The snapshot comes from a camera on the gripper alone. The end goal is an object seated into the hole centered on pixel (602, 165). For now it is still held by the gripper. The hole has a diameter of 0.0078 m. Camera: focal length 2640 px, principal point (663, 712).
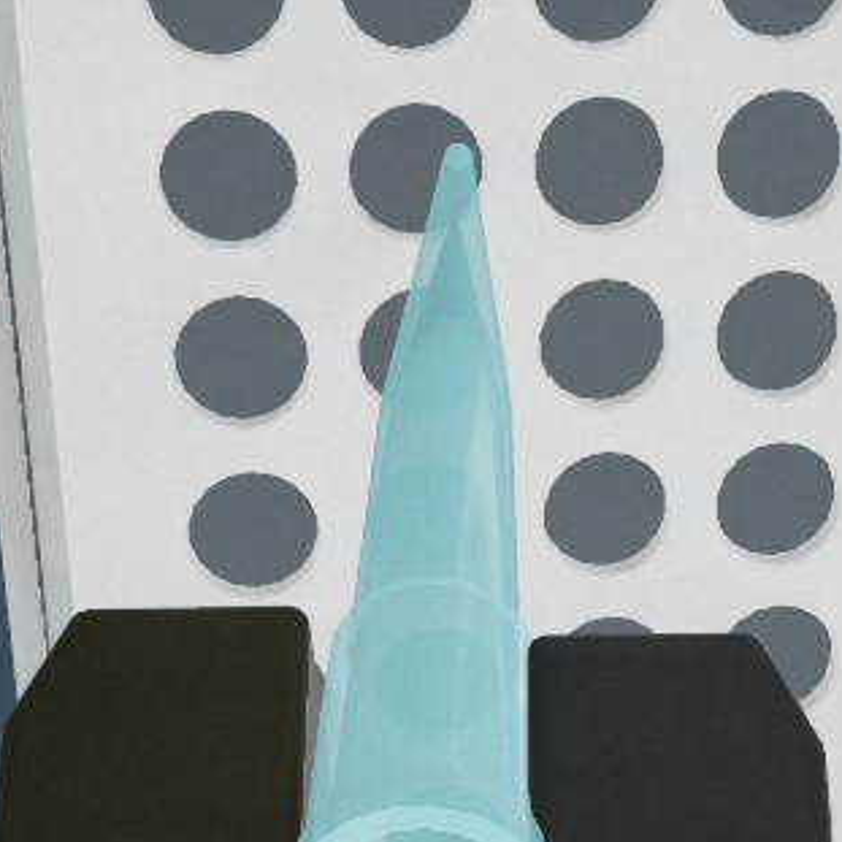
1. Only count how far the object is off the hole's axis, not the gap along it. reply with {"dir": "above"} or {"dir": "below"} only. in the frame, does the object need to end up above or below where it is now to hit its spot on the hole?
{"dir": "below"}
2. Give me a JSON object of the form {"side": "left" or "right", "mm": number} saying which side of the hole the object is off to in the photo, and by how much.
{"side": "left", "mm": 8}
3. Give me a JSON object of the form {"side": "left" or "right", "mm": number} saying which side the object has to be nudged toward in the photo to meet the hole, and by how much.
{"side": "right", "mm": 8}
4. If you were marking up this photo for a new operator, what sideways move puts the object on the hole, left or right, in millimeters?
Right, 8 mm
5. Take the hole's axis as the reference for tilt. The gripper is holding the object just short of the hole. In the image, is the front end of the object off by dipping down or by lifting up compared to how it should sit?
up
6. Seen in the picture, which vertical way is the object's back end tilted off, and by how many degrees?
Down, 11°
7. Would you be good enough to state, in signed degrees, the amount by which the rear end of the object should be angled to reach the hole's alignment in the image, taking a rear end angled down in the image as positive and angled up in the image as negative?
-11°
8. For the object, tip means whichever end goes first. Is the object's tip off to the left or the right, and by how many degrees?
The right, 7°
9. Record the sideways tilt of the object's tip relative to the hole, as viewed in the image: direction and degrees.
Right, 7°
